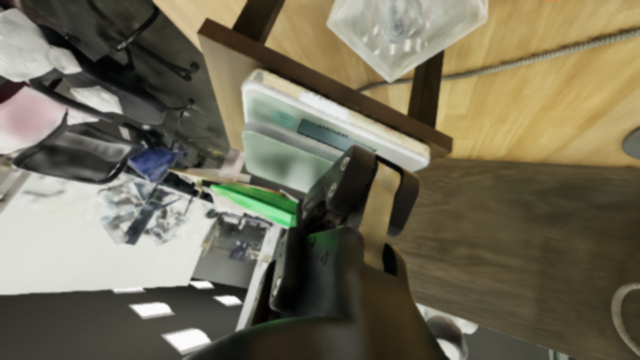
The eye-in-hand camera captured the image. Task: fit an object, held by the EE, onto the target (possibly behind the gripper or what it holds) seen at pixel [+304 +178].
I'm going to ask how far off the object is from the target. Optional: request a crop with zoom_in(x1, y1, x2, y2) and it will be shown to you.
zoom_in(230, 40, 490, 300)
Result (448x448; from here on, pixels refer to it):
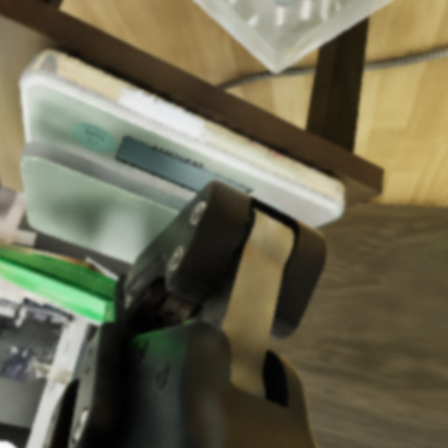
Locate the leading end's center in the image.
x=109, y=293
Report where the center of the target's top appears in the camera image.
x=129, y=238
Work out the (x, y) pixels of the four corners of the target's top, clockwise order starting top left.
x=16, y=149, x=282, y=254, x=185, y=282, x=28, y=228
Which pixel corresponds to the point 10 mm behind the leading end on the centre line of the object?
x=103, y=307
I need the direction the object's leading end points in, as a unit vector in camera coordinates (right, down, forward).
[0.37, -0.88, 0.31]
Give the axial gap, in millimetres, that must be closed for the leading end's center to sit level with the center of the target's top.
43 mm
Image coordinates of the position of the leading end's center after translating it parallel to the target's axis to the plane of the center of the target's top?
x=128, y=235
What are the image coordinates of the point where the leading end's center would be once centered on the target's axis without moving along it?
x=111, y=295
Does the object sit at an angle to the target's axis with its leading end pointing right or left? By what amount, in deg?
6° right
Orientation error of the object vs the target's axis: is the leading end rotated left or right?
Right
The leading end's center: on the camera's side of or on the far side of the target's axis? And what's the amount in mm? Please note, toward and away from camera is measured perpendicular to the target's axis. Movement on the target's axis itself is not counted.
Can't tell exactly from this view: somewhere between 14 mm to the camera's side and 5 mm to the far side. A closer look or another angle would help.
